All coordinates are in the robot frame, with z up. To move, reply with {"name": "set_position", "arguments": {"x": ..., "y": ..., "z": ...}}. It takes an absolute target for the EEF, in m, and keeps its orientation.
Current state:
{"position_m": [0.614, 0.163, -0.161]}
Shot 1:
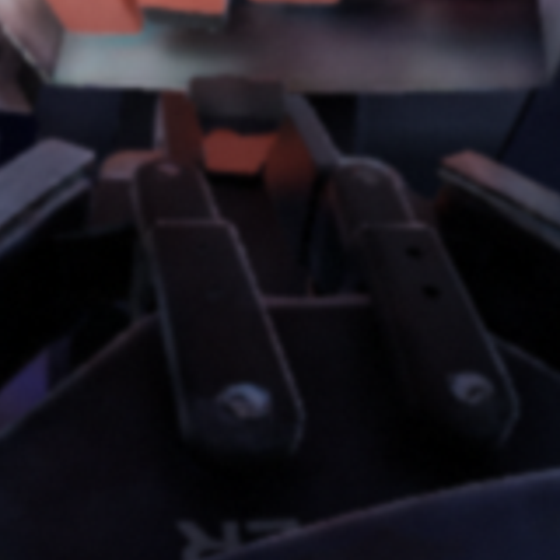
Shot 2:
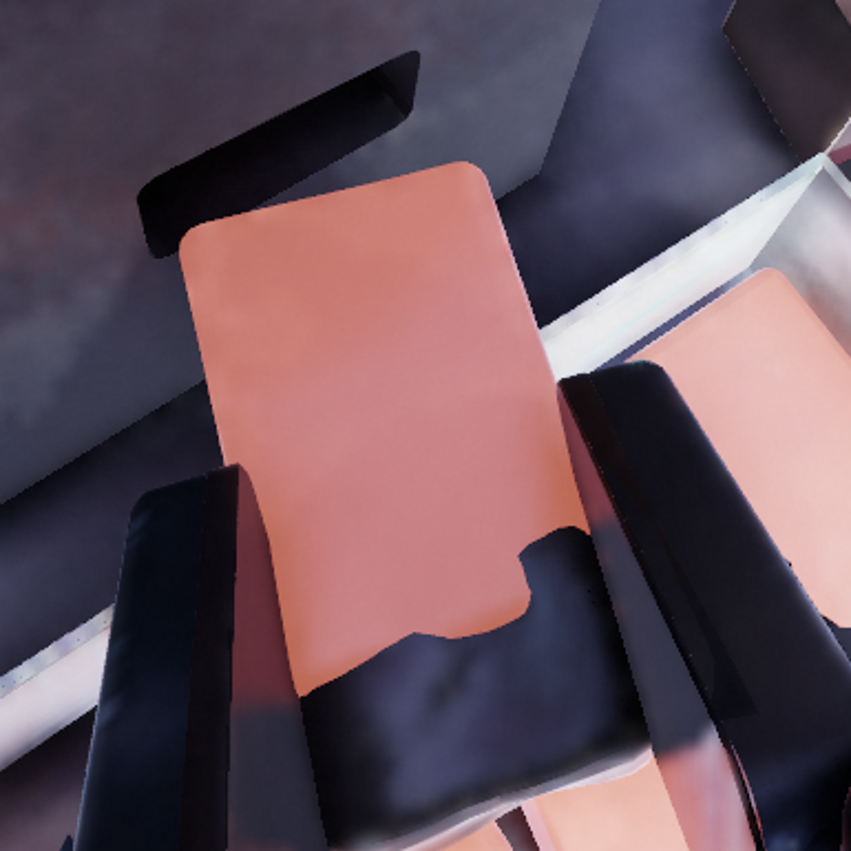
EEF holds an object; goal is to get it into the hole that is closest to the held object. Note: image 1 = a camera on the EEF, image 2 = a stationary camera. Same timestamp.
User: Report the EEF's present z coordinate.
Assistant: -0.161 m
